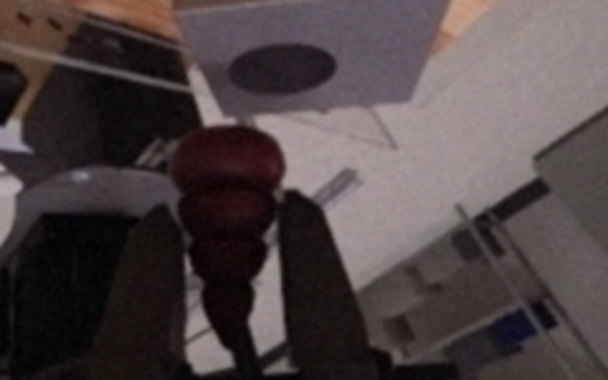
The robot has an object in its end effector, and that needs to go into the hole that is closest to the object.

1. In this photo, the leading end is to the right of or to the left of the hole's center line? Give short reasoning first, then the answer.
Leading end at (227, 144), hole at (281, 72)
Gap along the axis ≈ 25.6 mm
Pushed straight in, it lands at (226, 70)
Its miss has a component of 55.4 px left
Scale that way ≈ 2.99 px/mm
Offset = 55.4 / 2.99 = 18.5 mm
Answer: left
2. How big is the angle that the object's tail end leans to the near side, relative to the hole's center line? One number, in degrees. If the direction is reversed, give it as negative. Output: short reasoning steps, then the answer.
If it were straight, the object would be seen about 71° from end-on
It's seen about 63° from end-on
Its tail end leans 71 - 63 = 8° to the near side, so its leading end points to the far side
Answer: 8
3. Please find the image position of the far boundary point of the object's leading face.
(230, 165)
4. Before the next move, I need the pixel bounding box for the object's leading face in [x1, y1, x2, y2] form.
[177, 119, 276, 166]
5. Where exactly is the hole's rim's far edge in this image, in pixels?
(280, 95)
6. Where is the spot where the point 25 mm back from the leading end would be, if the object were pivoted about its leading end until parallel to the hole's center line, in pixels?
(228, 232)
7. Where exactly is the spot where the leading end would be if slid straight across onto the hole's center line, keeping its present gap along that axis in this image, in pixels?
(287, 145)
